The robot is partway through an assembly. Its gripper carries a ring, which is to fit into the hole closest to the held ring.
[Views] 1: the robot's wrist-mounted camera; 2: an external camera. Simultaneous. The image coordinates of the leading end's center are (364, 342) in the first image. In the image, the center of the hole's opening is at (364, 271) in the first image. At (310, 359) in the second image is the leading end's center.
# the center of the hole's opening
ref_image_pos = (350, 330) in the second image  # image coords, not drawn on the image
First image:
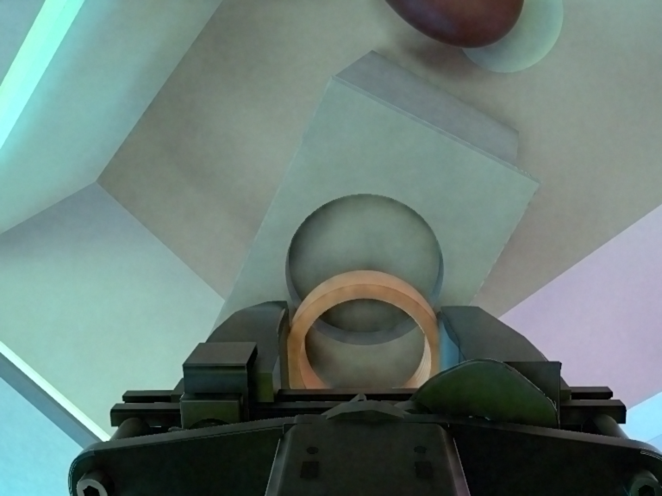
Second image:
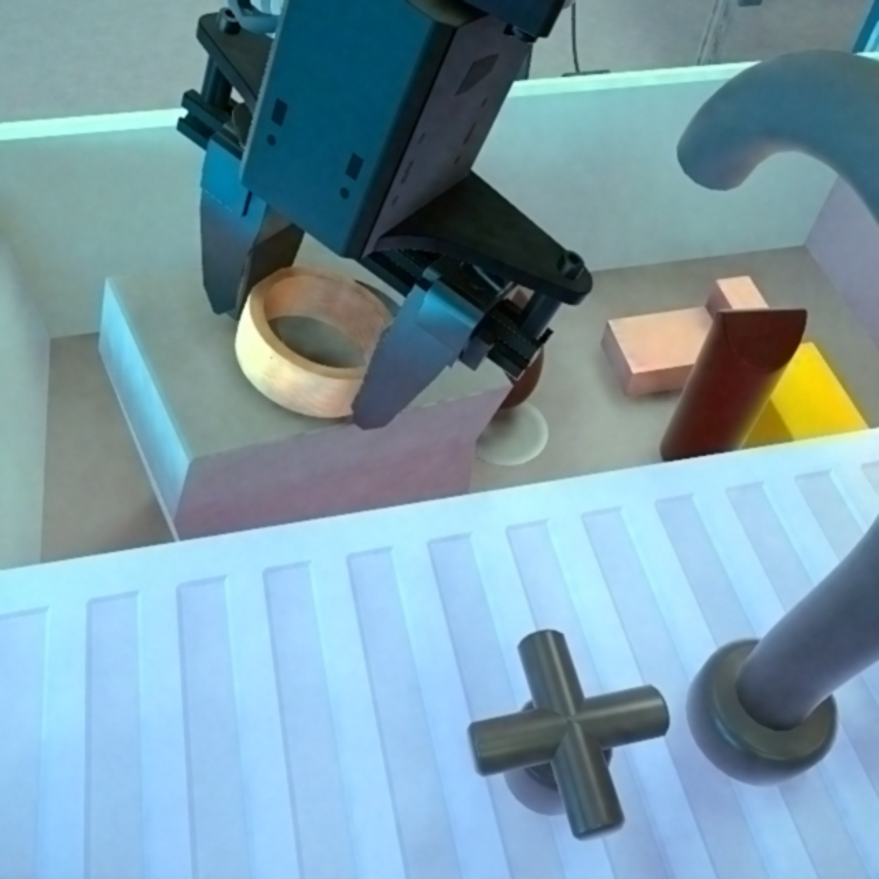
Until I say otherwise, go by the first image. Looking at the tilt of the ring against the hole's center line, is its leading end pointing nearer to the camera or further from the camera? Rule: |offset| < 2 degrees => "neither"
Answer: Further

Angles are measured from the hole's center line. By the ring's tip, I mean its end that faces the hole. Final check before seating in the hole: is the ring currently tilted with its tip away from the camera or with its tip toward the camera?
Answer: It is tilted with its tip 4.0° away from the camera.

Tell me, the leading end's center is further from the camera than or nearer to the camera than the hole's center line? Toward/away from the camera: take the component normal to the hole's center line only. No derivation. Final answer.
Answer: Further

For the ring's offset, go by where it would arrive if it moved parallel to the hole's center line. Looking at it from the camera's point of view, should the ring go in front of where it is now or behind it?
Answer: front

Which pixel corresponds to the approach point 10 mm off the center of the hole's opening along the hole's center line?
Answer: (364, 283)

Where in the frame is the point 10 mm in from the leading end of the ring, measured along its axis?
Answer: (364, 355)

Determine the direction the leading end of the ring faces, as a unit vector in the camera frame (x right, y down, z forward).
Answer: [0.04, -0.19, 0.98]

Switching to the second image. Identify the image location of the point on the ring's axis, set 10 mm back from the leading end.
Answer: (321, 333)

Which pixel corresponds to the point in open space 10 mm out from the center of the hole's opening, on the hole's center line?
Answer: (360, 305)

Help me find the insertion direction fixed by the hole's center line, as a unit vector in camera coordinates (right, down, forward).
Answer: [-0.36, 0.57, 0.74]

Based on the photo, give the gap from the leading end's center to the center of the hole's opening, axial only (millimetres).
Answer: 2

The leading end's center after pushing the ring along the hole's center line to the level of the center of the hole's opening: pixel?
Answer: (308, 363)

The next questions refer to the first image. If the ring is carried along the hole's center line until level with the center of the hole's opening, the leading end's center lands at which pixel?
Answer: (364, 339)
